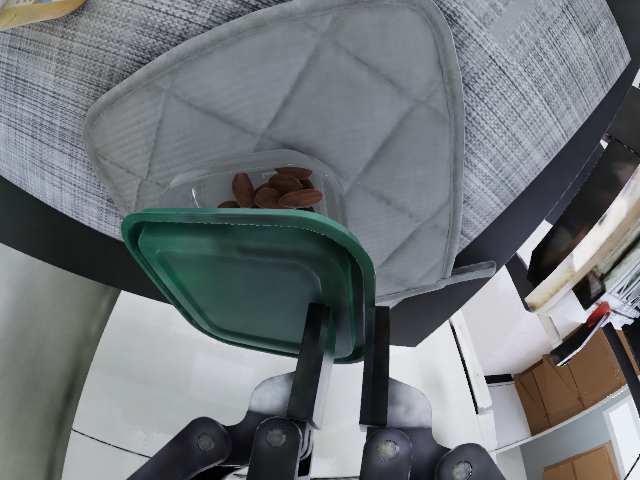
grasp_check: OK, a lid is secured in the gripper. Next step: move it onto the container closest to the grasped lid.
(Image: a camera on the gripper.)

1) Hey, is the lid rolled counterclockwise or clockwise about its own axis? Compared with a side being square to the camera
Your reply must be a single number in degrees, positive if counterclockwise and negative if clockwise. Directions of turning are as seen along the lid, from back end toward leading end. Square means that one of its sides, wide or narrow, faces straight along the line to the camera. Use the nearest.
29
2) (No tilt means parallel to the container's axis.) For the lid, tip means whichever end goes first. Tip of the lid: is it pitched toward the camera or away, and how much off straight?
Toward, 8°
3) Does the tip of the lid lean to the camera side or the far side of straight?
It leans to the camera side, by 8°.
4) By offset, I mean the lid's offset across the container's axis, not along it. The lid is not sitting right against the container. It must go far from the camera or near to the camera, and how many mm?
Far from the camera, by 8.4 mm.
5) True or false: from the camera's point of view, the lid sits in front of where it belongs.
True
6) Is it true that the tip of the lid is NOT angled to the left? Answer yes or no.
yes
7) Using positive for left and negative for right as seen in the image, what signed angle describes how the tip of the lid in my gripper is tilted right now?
-12°
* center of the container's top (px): (259, 253)
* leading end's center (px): (253, 294)
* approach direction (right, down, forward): [-0.03, -0.67, 0.75]
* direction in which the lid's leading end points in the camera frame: [0.20, -0.71, 0.68]
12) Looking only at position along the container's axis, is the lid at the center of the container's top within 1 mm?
no
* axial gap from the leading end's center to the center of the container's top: 31.1 mm
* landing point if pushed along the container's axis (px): (262, 240)
